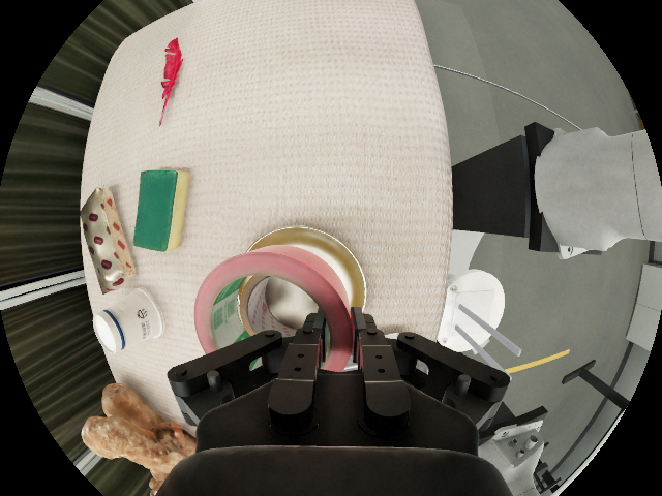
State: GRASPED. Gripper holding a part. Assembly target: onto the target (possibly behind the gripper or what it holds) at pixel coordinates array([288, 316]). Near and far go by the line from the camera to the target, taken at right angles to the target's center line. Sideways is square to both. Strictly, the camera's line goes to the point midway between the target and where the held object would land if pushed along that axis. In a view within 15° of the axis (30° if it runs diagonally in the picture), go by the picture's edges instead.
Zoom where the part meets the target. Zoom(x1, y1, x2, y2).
zoom(210, 190, 410, 390)
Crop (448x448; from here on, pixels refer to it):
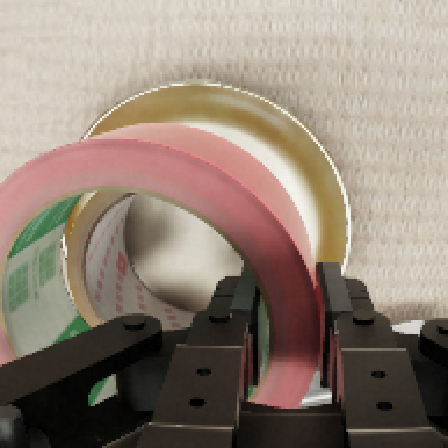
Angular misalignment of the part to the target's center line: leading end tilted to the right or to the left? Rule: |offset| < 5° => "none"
none
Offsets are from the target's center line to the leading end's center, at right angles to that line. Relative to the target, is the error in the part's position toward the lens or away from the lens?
Toward the lens
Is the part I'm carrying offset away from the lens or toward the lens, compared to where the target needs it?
It's offset toward the lens.
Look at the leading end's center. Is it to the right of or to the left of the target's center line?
left
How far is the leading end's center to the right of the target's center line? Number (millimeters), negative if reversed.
-6
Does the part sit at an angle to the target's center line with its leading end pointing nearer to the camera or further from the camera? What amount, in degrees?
1° further
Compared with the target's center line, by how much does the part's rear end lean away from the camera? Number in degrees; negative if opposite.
-1
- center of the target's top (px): (176,283)
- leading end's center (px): (163,271)
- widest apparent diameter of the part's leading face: 291 px
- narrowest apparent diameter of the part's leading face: 261 px
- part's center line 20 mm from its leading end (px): (148,294)
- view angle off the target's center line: 27°
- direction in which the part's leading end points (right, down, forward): [0.03, -0.10, 0.99]
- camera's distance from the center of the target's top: 20.2 cm
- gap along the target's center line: 19 mm
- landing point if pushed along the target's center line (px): (175,252)
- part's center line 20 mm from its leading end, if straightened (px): (147,295)
